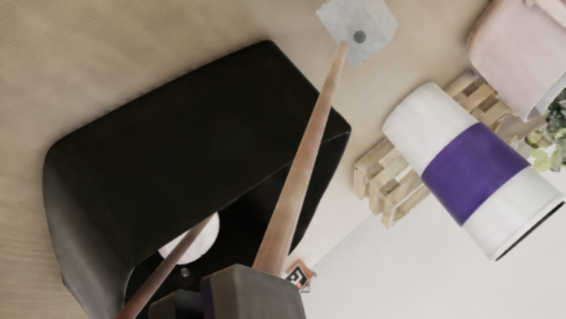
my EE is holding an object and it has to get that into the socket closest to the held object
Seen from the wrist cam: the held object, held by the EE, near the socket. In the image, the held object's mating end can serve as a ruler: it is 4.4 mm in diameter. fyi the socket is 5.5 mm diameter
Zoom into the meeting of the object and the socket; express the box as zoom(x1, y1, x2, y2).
zoom(280, 0, 380, 100)
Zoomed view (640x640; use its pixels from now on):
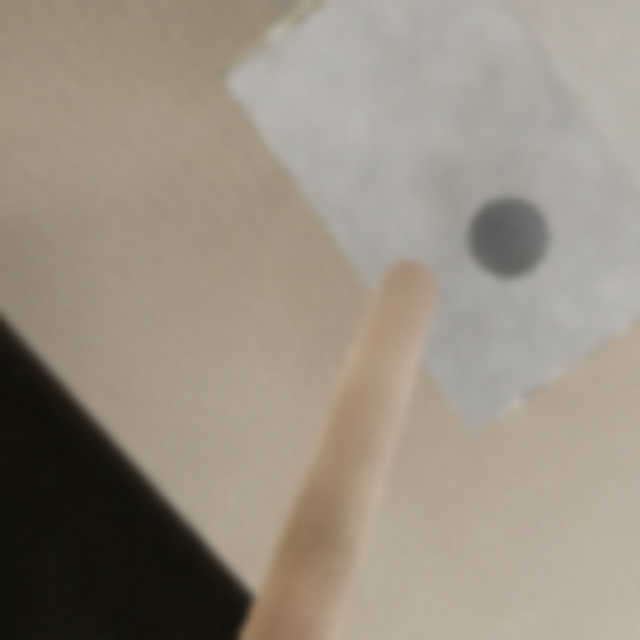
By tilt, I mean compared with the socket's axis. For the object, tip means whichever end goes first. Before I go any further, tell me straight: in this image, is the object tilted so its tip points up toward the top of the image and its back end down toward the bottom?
Yes
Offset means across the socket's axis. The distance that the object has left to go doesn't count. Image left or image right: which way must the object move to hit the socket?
Image right
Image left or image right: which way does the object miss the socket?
Image left
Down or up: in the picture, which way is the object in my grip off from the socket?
down
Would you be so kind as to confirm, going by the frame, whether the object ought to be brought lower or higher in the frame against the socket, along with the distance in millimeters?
Higher, 1.7 mm
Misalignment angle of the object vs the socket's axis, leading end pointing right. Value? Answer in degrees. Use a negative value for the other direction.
-4
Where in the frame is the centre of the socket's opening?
(508, 237)
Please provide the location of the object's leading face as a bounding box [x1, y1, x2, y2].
[378, 256, 440, 315]
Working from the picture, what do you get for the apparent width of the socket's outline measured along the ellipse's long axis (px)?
83
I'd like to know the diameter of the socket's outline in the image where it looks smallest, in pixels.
81
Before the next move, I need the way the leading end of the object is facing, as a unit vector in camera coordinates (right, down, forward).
[0.18, -0.45, 0.88]
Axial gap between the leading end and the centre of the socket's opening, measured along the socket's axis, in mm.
Can't tell exactly from nearly end-on: about 3 to 33 mm. A look from the side would help.
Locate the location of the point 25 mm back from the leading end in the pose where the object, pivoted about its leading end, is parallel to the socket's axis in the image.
(341, 375)
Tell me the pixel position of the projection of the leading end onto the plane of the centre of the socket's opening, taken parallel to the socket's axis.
(429, 259)
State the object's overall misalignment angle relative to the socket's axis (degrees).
6
